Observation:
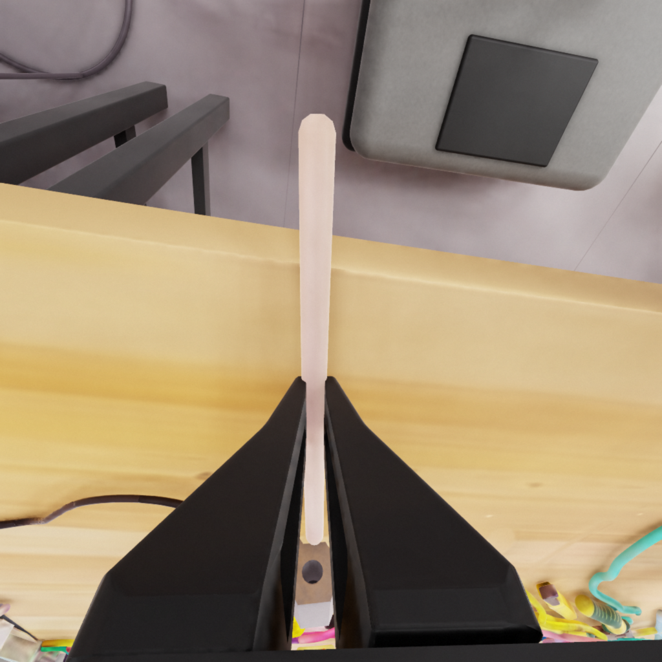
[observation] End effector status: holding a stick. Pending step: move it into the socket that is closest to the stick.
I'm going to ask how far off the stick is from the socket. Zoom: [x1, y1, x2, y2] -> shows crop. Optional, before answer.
[260, 490, 370, 600]
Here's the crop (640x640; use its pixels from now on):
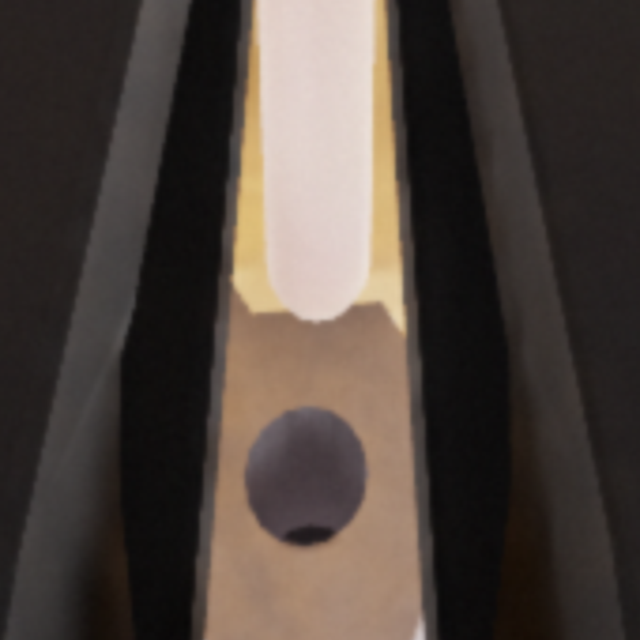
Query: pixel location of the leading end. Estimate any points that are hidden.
(318, 287)
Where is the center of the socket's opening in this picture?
(306, 474)
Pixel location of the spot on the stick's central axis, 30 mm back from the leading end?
(319, 57)
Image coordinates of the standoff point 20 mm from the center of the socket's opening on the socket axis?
(303, 377)
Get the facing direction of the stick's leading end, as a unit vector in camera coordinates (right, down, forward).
[-0.03, 0.84, 0.54]
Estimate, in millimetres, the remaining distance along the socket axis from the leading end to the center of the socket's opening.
13.5 mm
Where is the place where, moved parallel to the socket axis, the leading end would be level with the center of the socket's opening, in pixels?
(319, 354)
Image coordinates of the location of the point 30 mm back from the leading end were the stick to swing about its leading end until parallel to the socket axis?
(315, 106)
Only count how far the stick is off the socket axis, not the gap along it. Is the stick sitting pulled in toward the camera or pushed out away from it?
Pushed out away from the camera, 8.3 mm.
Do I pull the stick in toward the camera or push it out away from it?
Pull it in toward the camera, 8.3 mm.
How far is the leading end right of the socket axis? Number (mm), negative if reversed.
1.3
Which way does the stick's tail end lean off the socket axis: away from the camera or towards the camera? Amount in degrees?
away, 7 deg
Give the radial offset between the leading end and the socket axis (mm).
8.4 mm
